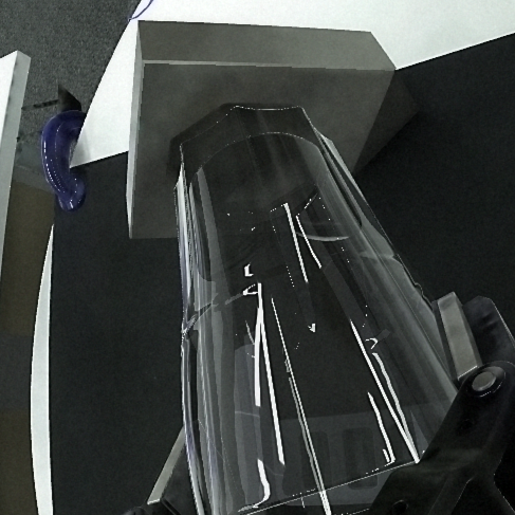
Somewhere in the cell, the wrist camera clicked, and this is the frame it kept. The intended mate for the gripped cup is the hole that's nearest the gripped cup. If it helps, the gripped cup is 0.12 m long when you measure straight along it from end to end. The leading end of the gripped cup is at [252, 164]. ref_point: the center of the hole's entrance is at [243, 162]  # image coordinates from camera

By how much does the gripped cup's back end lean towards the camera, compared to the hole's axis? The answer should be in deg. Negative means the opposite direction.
0

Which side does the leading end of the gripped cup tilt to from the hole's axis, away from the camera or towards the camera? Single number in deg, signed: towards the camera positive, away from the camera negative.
0

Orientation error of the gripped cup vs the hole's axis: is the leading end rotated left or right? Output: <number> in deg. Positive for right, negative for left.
0

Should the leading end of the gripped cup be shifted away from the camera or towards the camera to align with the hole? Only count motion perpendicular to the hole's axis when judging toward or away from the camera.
Away

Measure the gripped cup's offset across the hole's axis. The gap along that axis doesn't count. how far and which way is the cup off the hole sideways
3.3 mm right

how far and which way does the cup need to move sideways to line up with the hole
3.3 mm left
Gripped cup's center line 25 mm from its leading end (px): [269, 217]
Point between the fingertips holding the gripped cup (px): [332, 374]
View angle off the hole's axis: 47°

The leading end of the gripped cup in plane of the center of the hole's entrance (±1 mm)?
No
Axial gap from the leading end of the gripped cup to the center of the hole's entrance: 1.65 cm
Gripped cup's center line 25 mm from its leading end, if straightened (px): [269, 217]
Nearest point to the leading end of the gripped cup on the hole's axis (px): [252, 192]
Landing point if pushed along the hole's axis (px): [243, 134]
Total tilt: 0°
